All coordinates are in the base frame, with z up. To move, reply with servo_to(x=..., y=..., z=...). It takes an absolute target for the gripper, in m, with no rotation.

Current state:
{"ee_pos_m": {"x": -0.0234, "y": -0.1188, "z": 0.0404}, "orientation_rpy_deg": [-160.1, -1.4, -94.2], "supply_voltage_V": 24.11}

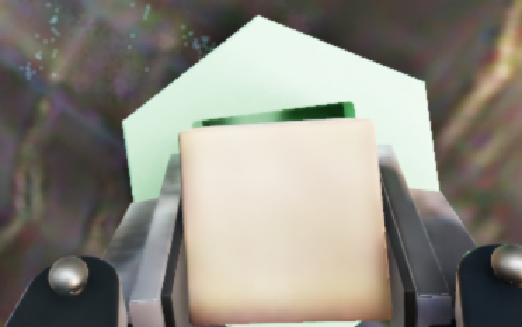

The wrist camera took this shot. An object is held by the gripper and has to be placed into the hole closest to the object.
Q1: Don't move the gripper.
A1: servo_to(x=-0.0234, y=-0.1188, z=0.0404)
